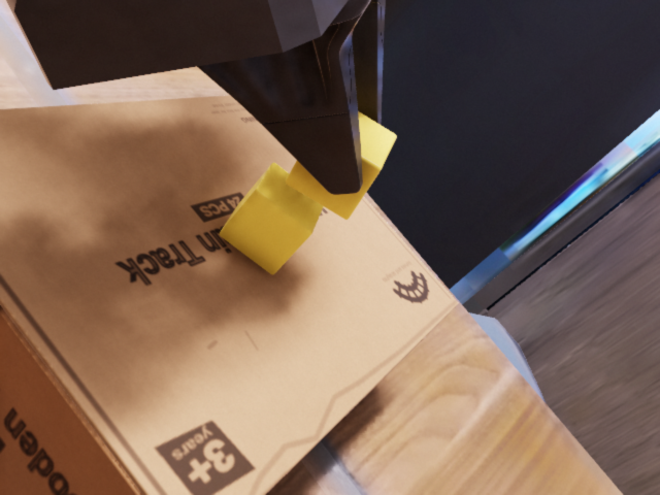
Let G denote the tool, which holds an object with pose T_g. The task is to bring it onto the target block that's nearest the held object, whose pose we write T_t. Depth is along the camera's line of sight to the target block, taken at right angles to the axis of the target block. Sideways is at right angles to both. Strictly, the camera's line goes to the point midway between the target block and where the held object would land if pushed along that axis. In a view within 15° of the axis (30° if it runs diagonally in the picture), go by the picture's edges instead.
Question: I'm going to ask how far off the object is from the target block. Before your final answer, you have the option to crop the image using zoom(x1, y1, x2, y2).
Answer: zoom(240, 130, 400, 290)
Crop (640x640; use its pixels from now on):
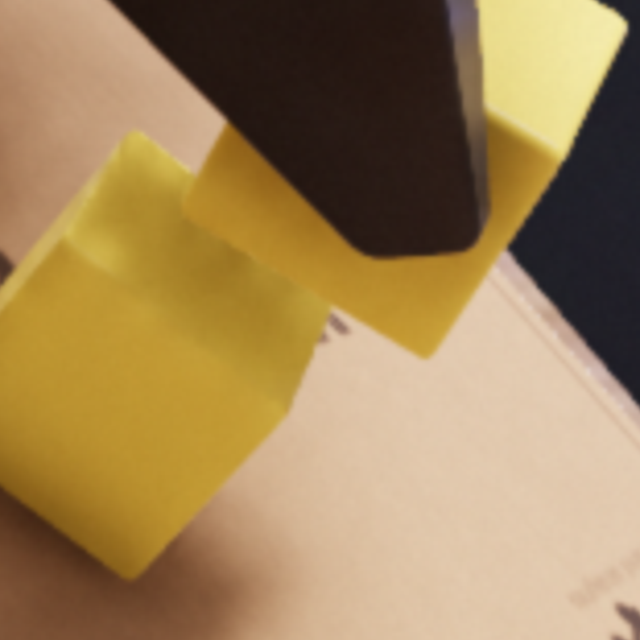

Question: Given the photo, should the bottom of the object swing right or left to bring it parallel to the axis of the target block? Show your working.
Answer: Bottom at (344, 218)
10 mm back along its center line: (392, 138)
If it were straight, that would be at (412, 142)
The difference has a component of 18.0 px left
At about 11.44 px/mm, that's 18.0 / 11.44 = 1.6 mm
Its rear end leans asin(1.6 / 10) = 9° that way, so its bottom points right
Final answer: left

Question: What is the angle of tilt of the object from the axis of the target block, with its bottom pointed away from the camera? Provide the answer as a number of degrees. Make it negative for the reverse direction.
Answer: +9

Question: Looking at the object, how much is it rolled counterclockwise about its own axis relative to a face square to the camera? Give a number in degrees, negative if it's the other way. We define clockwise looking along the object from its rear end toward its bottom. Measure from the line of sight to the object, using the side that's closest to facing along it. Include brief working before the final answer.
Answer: Across its bottom, its midline runs from (222, 145) to (465, 292)
Square to the camera, that would run from (222, 145) to (464, 292)
So it's rolled about 0°
Final answer: 0
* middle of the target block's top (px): (210, 264)
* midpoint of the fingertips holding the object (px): (460, 148)
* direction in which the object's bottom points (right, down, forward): [-0.43, 0.64, 0.63]
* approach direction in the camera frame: [-0.60, 0.62, 0.50]
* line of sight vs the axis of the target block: 61 degrees
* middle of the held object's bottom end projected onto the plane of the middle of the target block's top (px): (267, 304)
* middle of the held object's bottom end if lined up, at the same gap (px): (286, 177)
